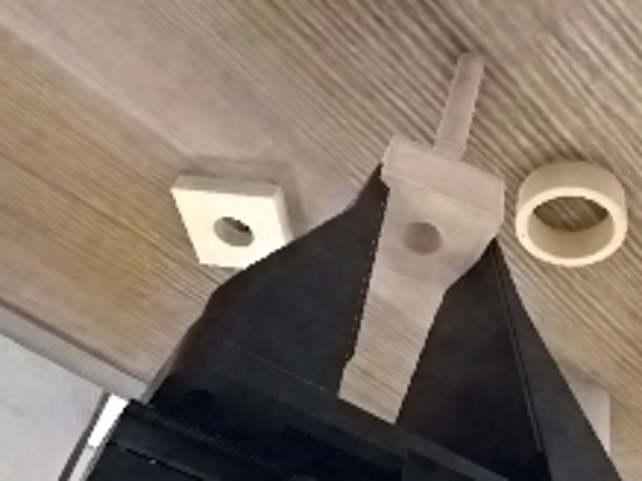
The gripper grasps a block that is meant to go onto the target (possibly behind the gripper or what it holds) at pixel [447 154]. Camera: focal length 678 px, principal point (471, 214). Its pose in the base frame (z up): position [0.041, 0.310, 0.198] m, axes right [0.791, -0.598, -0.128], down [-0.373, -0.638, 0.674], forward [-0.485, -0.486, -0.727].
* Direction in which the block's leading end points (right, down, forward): [0.08, -0.64, 0.76]
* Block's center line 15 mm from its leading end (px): (422, 236)
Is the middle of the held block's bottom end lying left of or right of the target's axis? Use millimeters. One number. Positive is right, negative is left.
-1.6
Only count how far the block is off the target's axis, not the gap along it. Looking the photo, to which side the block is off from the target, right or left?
Left
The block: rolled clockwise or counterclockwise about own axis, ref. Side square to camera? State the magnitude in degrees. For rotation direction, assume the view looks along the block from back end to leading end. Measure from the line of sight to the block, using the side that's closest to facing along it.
Clockwise, 14°
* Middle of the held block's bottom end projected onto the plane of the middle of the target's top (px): (443, 145)
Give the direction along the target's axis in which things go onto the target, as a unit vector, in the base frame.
[0.00, 0.00, -1.00]
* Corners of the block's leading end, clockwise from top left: (395, 131), (508, 180), (460, 254), (356, 213)
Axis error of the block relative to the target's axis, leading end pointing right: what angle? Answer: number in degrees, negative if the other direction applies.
-2
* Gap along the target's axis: 21.7 mm
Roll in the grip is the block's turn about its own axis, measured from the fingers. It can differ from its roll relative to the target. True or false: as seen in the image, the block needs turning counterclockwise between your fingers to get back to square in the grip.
False
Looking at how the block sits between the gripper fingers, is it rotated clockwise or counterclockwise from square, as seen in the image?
Counterclockwise
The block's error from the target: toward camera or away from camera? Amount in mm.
Toward camera, 2.8 mm.
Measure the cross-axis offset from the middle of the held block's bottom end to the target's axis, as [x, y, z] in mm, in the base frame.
[-1.1, -3.0, 0.0]
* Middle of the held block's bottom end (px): (430, 197)
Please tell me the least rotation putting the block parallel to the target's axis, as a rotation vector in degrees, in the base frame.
[0, -4, 0]
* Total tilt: 4°
